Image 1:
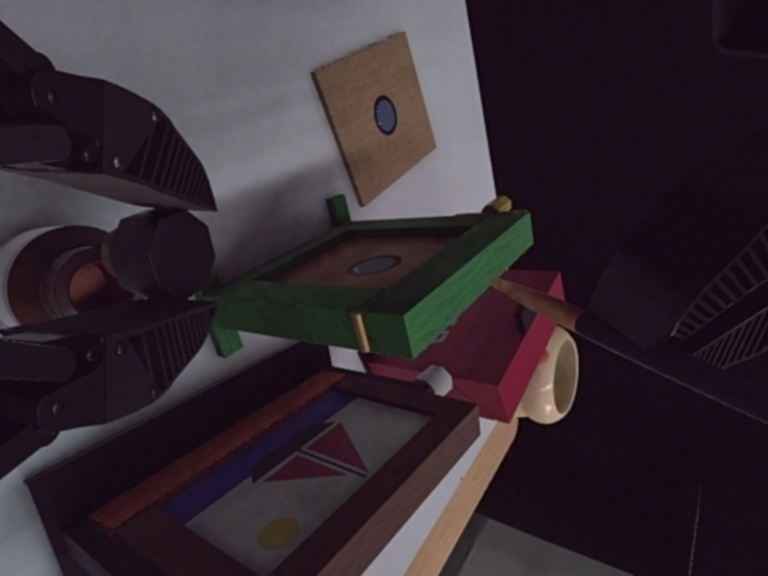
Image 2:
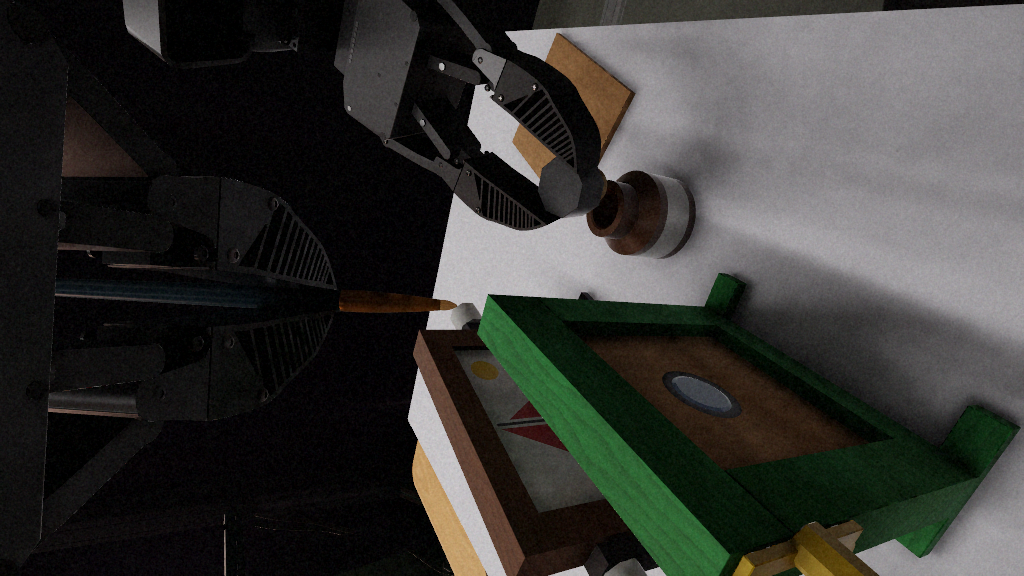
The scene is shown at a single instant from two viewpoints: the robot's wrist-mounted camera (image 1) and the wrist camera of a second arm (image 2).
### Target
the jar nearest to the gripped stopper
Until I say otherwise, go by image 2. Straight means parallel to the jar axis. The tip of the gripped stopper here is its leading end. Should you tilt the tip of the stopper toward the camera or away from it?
toward
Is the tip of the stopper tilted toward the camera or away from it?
away
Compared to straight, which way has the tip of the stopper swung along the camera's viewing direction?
Away from the camera
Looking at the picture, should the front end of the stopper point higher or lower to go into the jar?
lower
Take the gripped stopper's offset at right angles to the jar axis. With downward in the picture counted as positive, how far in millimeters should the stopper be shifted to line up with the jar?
+12.0 mm
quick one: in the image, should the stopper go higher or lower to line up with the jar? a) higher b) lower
b
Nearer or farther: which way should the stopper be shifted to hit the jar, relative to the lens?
Farther
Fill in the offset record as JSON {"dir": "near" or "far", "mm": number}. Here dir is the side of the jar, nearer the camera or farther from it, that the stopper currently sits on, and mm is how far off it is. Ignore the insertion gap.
{"dir": "near", "mm": 7.8}
